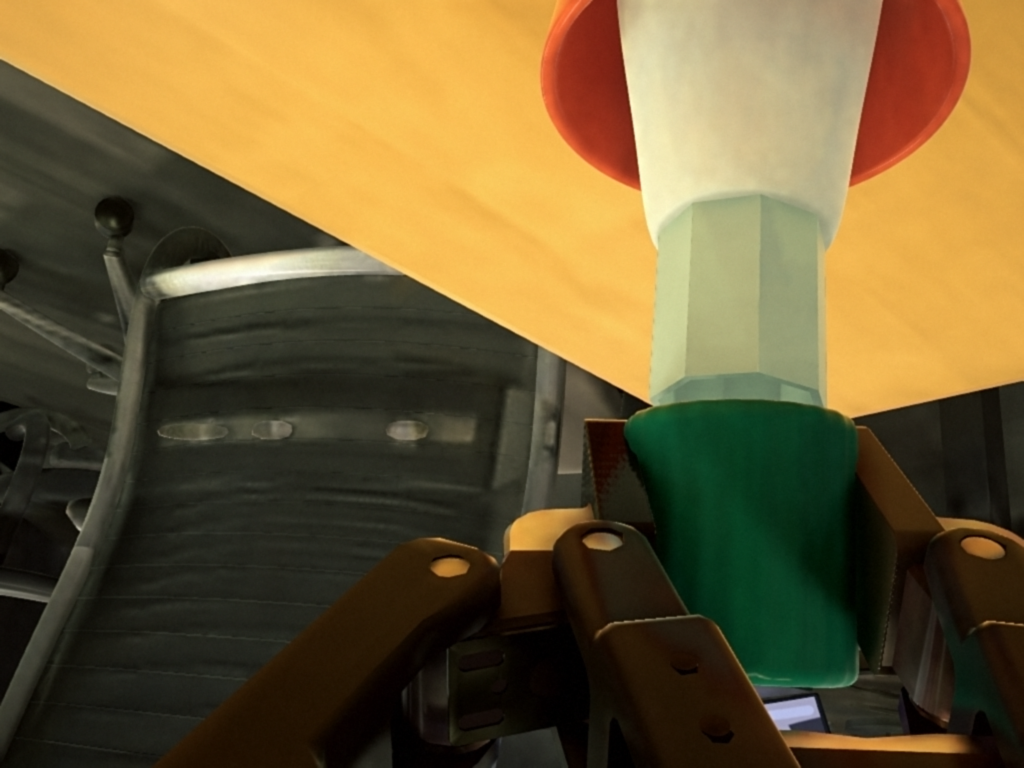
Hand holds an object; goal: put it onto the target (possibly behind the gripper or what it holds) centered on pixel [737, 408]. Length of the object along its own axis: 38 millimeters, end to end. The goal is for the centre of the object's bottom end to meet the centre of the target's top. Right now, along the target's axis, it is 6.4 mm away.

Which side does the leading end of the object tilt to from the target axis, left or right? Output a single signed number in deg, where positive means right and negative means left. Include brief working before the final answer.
Leading end at (738, 420)
30 mm back along its center line: (738, 621)
If it were straight, that would be at (734, 616)
The difference has a component of 3.3 px right
At about 7.12 px/mm, that's 3.3 / 7.12 = 0.5 mm
Its back end leans asin(0.5 / 30) = 1° that way, so its leading end points left
Answer: -1
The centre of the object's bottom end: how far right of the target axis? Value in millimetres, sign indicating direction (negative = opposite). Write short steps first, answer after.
Leading end at (738, 420), target at (737, 408)
Gap along the axis ≈ 6.4 mm
Pushed straight on, it lands at (738, 382)
Its miss has a component of 0.8 px right
Scale that way ≈ 6.4 px/mm
Offset = 0.8 / 6.4 = 0.1 mm
Answer: 0.1
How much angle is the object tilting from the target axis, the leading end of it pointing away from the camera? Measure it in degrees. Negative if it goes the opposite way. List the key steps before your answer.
If it were straight, the object would be seen about 68° from end-on
It's seen about 79° from end-on
Its back end leans 79 - 68 = 11° away from the camera, so its leading end points towards the camera
Answer: -11
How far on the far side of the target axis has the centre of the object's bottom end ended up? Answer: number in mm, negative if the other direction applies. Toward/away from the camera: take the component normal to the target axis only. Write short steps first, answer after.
Leading end at (738, 420), target at (737, 408)
Gap along the axis ≈ 6.4 mm
Pushed straight on, it lands at (738, 382)
Its miss has a component of 26.5 px towards the camera
Scale that way ≈ 2.5 px/mm
Offset = 26.5 / 2.5 = 10.6 mm
Answer: -10.6
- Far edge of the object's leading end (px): (737, 440)
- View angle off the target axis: 67°
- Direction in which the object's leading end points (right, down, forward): [0.05, -0.97, 0.22]
